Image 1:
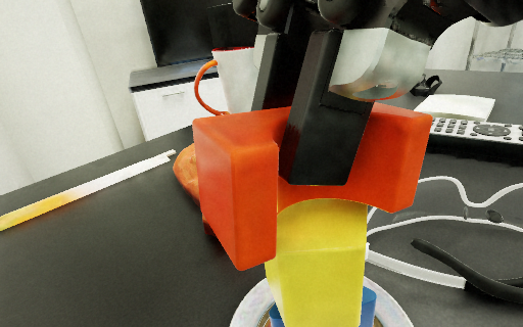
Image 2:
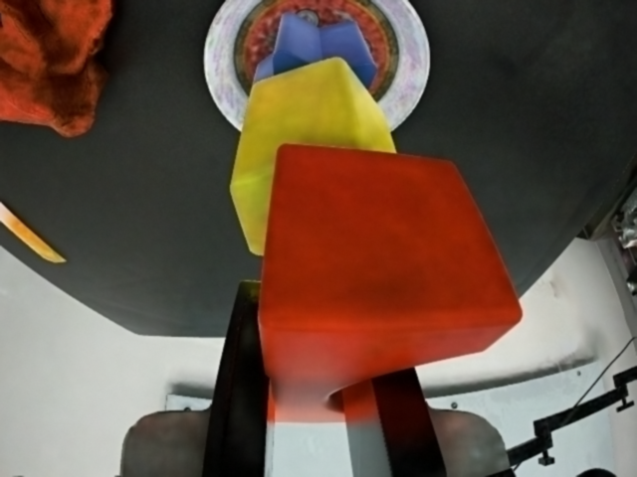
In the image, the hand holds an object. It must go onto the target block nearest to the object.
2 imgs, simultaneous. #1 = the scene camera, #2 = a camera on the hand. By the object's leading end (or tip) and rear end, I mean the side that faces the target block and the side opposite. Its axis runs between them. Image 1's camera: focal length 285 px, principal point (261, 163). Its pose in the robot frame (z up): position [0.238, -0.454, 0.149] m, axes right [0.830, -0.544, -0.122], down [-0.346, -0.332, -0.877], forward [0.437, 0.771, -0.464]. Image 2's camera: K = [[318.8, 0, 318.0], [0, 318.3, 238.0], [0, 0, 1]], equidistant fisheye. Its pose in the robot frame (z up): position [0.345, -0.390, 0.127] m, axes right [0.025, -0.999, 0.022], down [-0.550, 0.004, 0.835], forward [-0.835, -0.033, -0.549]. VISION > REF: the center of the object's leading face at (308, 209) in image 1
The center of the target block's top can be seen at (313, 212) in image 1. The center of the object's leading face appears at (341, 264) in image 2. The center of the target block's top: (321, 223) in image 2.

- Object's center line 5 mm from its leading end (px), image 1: (309, 195)
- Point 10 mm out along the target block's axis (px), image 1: (312, 188)
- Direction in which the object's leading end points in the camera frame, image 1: [0.00, 0.92, 0.40]
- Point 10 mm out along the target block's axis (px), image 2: (323, 264)
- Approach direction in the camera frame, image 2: [-0.02, -0.84, 0.55]
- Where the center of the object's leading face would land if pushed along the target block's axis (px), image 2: (339, 238)
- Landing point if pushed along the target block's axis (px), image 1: (309, 226)
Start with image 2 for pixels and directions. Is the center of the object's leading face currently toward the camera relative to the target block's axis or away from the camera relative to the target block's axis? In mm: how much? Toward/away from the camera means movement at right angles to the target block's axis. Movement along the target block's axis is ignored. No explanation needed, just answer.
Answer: Away, 6.1 mm
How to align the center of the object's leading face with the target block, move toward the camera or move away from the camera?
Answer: Toward
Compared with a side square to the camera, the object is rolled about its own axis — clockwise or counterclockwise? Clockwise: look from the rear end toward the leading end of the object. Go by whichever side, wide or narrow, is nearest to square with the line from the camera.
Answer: Clockwise
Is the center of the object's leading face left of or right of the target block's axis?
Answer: Right
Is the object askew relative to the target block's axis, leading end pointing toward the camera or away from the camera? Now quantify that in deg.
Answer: Away, 8°
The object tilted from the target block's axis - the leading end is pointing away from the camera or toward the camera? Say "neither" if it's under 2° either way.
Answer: Away
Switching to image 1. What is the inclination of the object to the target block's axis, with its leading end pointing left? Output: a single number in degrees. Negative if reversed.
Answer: 6
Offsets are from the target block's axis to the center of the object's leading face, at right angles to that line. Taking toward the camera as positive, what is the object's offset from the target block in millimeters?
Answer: 7.1 mm
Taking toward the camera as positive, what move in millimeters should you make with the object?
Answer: -7.1 mm
